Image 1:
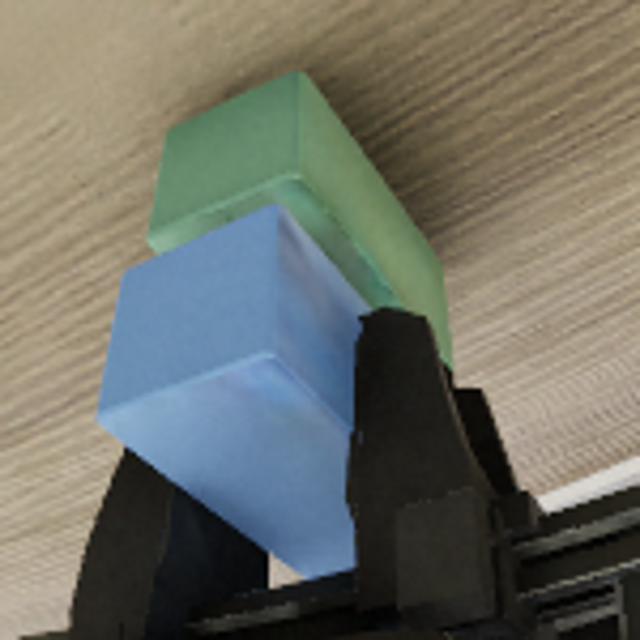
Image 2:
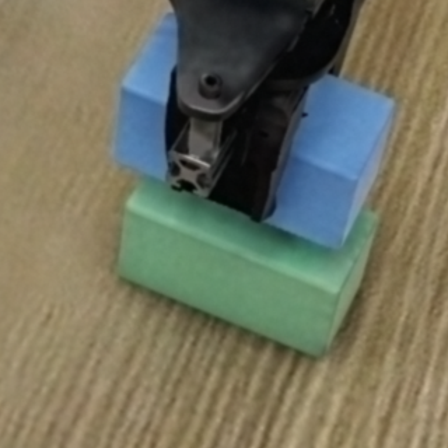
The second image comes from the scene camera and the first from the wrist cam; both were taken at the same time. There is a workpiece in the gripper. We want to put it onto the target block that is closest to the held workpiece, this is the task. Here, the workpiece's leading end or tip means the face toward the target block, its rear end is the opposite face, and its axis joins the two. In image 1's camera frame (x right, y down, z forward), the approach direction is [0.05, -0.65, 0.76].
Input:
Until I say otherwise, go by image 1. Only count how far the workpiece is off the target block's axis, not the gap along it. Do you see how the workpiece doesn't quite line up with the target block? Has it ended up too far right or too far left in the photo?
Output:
It's ended up too far left.
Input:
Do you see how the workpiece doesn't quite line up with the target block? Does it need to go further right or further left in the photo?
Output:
It needs to go further right.
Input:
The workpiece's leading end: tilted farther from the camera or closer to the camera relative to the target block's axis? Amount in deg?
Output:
0°
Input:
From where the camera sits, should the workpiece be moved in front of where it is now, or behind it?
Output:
behind
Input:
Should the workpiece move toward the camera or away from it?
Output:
away
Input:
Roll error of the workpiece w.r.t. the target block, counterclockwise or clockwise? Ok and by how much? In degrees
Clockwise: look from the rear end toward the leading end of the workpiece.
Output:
1° clockwise
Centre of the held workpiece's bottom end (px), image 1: (305, 349)
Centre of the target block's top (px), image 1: (310, 315)
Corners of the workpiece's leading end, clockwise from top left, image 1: (118, 268), (279, 195), (464, 414), (324, 460)
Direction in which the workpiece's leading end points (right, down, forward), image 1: [0.04, -0.65, 0.76]
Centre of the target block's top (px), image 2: (252, 206)
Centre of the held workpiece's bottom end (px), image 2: (245, 168)
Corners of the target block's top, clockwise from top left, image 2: (166, 127), (379, 208), (341, 289), (122, 205)
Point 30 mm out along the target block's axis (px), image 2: (267, 126)
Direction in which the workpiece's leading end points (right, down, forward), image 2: [-0.14, 0.57, 0.81]
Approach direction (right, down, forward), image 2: [-0.14, 0.58, 0.81]
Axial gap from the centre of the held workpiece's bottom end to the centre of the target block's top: 0.0109 m
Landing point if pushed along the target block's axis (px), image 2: (240, 197)
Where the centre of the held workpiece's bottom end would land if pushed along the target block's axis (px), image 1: (306, 299)
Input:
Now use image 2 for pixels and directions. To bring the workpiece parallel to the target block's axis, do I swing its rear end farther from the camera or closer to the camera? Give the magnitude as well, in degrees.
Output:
0°
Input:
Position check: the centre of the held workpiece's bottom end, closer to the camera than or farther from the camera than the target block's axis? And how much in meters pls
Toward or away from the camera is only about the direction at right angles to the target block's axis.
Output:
0.0024 m farther
